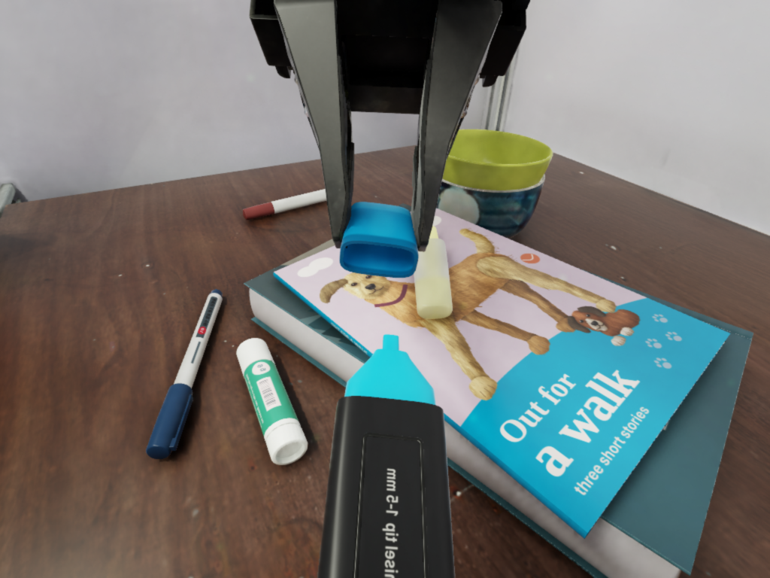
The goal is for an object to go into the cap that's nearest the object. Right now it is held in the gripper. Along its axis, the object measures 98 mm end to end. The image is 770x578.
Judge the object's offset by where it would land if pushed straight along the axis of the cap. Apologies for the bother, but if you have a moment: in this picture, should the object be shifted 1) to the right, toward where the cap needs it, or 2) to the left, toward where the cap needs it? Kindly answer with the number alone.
2

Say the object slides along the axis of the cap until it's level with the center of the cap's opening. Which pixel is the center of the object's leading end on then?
(390, 278)

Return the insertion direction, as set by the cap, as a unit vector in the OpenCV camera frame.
[0.01, -0.60, 0.80]

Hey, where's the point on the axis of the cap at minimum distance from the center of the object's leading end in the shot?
(376, 315)

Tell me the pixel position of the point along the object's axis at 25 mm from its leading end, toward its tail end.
(389, 411)

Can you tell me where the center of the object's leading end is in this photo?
(390, 334)

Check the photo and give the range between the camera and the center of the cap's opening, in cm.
14.5 cm

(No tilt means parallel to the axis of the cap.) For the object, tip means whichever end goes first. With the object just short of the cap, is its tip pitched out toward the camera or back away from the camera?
Out toward the camera

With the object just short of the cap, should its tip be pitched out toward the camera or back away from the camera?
Back away from the camera

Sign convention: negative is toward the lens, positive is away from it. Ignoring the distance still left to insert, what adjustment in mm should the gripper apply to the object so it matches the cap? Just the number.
-8

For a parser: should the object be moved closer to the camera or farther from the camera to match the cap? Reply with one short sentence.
It should be moved closer to the camera.

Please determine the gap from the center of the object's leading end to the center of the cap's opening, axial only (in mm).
29 mm

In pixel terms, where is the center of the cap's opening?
(378, 259)
